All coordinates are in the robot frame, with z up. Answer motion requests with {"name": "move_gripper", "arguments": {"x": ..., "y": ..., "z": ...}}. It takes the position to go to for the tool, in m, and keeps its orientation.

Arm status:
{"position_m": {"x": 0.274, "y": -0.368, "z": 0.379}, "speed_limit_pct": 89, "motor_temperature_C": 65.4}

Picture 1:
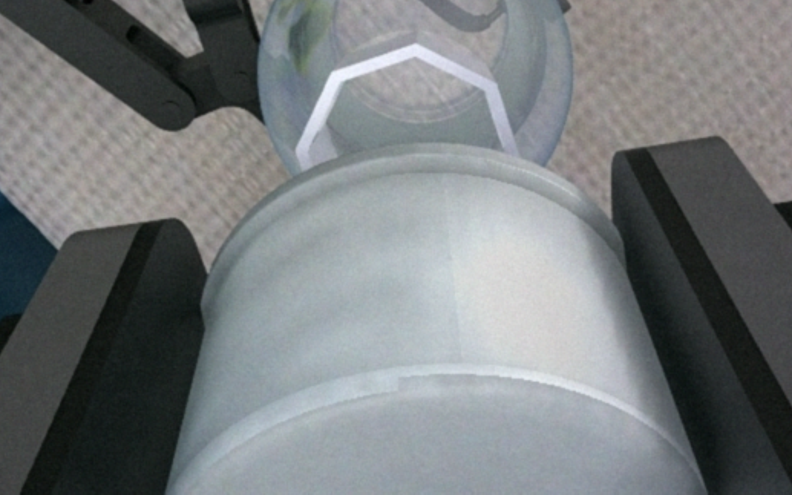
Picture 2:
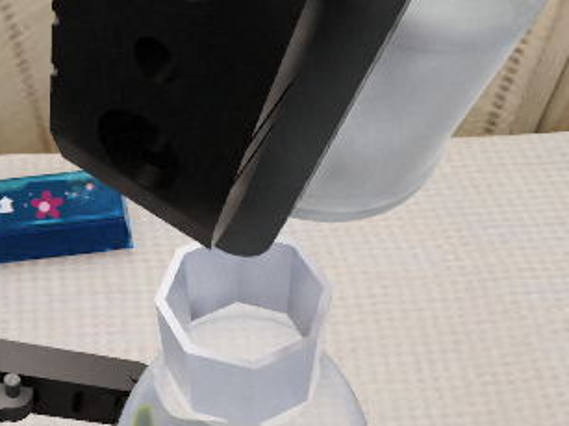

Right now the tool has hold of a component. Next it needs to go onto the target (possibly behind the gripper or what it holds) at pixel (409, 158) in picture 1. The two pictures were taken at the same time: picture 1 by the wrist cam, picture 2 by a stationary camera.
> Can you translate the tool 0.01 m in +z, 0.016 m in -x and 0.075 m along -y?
{"name": "move_gripper", "arguments": {"x": 0.258, "y": -0.443, "z": 0.389}}
